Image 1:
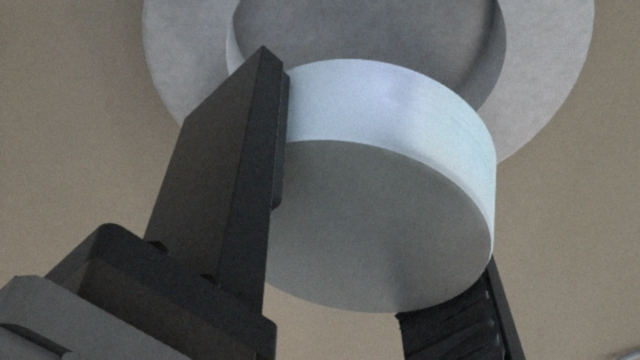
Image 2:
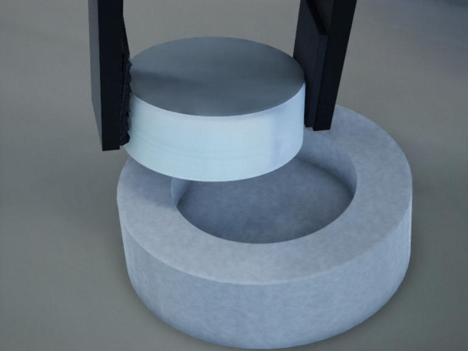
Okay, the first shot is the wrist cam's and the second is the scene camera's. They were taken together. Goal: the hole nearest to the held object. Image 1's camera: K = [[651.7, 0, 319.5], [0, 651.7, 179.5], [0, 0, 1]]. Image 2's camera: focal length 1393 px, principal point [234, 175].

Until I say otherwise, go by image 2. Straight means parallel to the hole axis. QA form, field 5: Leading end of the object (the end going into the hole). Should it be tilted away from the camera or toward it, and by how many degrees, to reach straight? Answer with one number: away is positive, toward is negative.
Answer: 9°
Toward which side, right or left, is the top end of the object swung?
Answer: right
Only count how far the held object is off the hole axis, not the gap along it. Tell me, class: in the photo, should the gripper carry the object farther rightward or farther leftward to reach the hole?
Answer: It should carry it farther rightward.
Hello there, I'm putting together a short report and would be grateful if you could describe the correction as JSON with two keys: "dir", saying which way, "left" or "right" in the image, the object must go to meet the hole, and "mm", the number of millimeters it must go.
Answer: {"dir": "right", "mm": 18}
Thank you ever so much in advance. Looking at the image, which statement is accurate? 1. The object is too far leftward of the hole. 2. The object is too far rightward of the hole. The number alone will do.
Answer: 1
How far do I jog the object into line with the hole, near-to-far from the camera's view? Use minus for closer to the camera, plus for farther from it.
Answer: -13 mm
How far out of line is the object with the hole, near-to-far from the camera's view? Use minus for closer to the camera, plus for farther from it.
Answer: +13 mm
